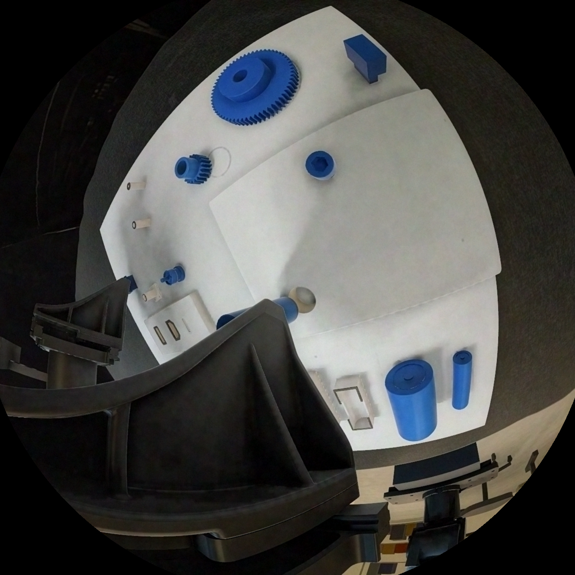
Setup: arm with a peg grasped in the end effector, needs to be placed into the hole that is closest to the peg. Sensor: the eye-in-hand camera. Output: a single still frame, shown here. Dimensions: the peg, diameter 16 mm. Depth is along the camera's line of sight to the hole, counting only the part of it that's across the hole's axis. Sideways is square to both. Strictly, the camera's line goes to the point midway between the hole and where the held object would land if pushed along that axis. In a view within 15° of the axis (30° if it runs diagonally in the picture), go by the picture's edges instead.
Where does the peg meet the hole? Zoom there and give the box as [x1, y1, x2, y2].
[240, 260, 340, 360]
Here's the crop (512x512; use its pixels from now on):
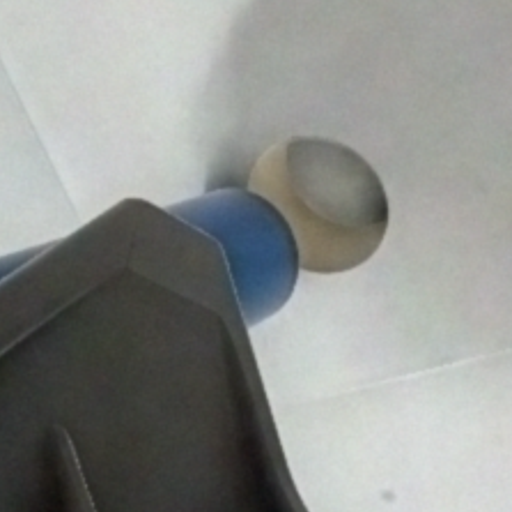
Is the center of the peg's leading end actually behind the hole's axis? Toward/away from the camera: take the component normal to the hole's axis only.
yes
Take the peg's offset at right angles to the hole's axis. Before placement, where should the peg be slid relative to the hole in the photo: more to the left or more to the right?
It should be slid more to the right.
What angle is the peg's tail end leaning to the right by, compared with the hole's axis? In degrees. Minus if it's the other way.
-13
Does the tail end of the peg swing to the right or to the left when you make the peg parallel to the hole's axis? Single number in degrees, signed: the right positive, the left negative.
13
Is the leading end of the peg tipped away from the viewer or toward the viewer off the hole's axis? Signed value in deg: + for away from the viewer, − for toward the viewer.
6
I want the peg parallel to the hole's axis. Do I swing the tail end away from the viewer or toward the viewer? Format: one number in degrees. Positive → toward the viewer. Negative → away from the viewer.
-6
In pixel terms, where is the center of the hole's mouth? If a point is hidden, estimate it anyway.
(316, 206)
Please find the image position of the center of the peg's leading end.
(238, 255)
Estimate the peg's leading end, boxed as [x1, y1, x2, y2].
[179, 187, 300, 322]
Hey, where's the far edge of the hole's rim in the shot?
(275, 254)
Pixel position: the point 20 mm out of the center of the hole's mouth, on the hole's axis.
(254, 284)
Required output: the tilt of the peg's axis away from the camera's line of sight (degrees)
31 degrees
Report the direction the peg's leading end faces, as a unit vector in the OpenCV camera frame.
[0.47, -0.11, 0.88]
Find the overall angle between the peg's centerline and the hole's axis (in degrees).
14 degrees
